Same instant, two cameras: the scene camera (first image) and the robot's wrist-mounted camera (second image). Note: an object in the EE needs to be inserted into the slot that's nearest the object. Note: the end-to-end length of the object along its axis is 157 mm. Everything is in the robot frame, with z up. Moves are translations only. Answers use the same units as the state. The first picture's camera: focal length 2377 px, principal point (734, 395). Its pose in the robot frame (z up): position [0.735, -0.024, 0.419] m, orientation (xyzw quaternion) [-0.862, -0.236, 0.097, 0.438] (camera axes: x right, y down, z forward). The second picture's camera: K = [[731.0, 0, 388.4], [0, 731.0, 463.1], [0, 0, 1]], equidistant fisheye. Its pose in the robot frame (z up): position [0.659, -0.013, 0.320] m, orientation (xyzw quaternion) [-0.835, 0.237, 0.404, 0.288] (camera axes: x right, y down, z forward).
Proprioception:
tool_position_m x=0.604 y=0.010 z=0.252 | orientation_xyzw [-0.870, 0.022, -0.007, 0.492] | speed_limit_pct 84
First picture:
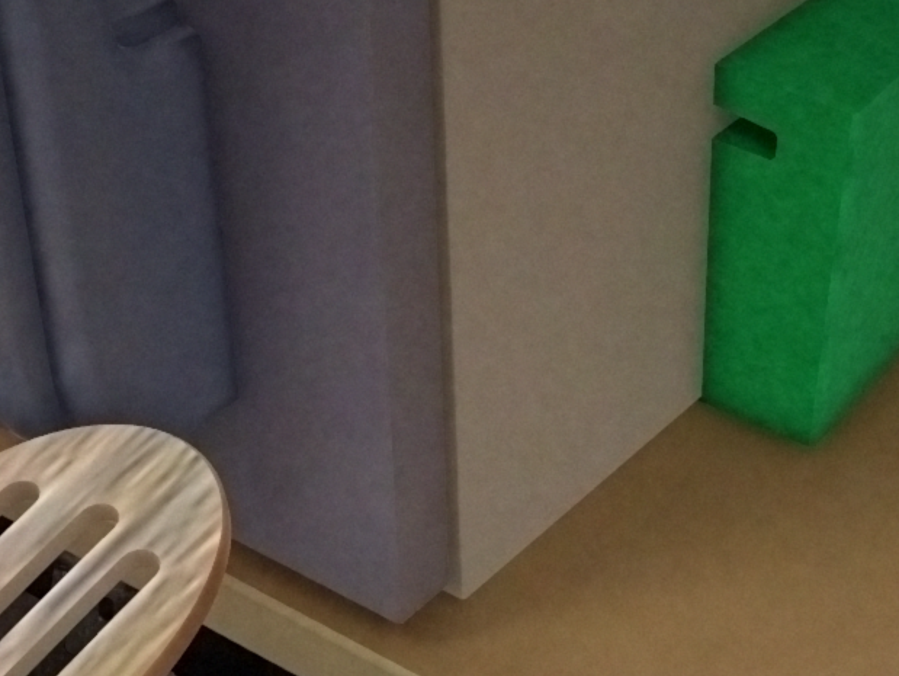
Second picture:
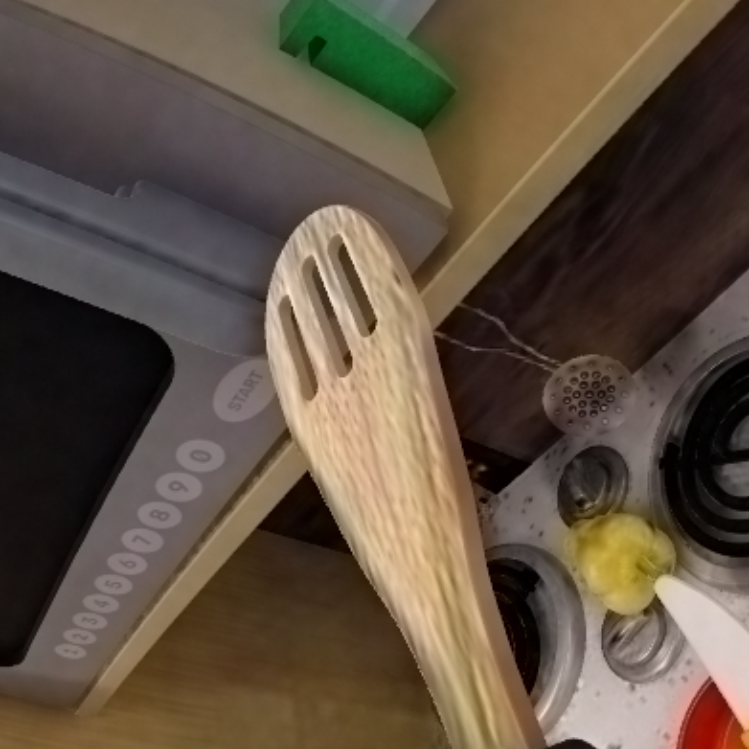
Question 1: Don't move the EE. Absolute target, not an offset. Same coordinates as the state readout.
x=0.604 y=0.010 z=0.252
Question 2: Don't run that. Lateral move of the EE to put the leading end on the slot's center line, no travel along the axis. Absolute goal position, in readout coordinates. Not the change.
x=0.609 y=0.010 z=0.253
